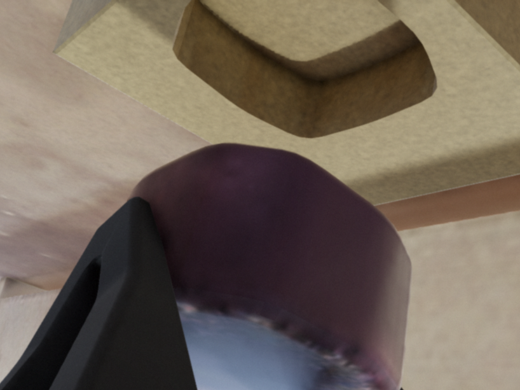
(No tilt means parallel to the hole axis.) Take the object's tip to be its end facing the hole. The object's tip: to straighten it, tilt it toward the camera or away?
Toward, by 10°.

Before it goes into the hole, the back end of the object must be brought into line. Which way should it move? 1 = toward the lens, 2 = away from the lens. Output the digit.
2

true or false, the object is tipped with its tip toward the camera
false

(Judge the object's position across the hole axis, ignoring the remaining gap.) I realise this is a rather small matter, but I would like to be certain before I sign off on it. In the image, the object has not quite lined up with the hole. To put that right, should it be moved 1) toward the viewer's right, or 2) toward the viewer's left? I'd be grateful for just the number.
2

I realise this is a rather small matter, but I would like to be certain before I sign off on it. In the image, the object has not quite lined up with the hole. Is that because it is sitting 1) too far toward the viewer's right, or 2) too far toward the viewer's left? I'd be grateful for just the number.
1
